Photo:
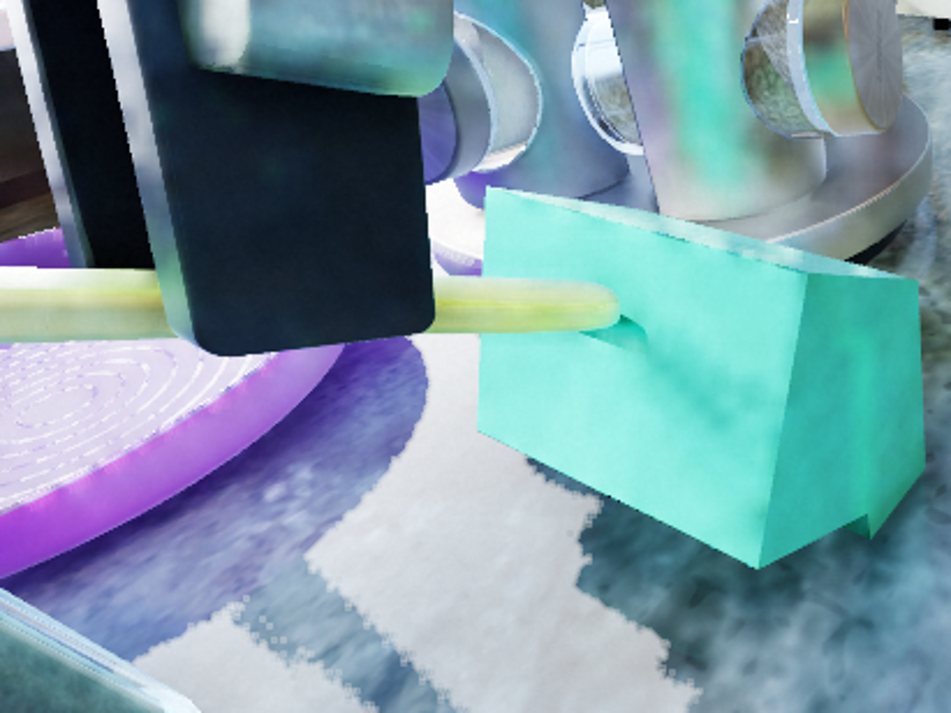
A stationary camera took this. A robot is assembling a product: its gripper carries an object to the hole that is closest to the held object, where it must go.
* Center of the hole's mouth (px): (601, 323)
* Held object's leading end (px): (602, 298)
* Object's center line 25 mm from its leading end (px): (467, 300)
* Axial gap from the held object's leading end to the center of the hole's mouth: 2.9 mm
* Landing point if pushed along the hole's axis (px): (615, 298)
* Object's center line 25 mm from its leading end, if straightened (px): (460, 297)
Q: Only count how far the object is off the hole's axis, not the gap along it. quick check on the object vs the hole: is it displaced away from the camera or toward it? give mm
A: toward the camera, 4.0 mm
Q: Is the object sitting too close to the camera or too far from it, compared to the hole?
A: Too close
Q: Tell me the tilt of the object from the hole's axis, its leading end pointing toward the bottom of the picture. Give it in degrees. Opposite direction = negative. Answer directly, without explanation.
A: -1.2
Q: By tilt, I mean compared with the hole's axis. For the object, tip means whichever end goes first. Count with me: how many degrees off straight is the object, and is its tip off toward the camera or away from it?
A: 3.4 degrees, away from the camera.
